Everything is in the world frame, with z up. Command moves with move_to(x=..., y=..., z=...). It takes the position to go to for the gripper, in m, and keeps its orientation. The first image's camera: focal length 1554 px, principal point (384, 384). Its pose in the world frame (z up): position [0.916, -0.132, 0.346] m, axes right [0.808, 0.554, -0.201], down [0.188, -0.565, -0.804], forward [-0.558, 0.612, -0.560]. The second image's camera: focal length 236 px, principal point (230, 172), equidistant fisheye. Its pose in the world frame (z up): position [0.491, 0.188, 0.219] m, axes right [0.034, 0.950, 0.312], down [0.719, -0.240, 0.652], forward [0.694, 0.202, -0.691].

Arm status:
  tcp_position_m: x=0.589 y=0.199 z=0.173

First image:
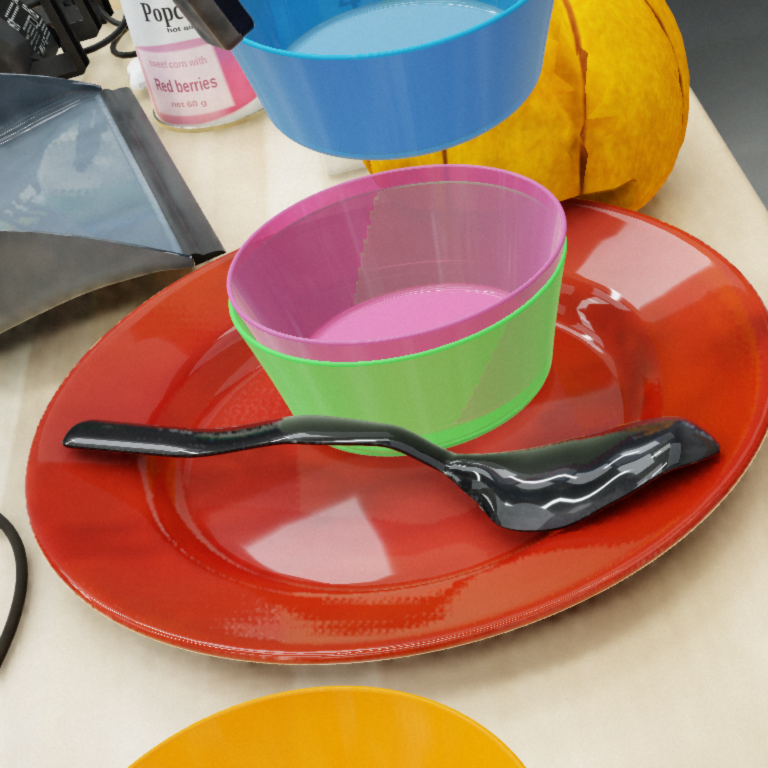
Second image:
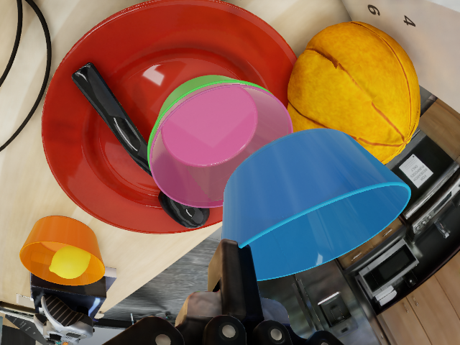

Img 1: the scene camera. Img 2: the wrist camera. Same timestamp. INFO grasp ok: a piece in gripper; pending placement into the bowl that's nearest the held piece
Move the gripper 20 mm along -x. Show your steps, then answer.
Now at x=0.589 y=0.199 z=0.173
Move by x=-0.020 y=0.000 z=0.000
x: 0.589 - 0.020 = 0.569
y: 0.199 + 0.000 = 0.199
z: 0.173 + 0.000 = 0.173
Answer: move_to(x=0.569, y=0.199, z=0.173)
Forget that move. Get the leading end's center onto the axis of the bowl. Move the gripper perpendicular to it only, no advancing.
move_to(x=0.596, y=0.167, z=0.173)
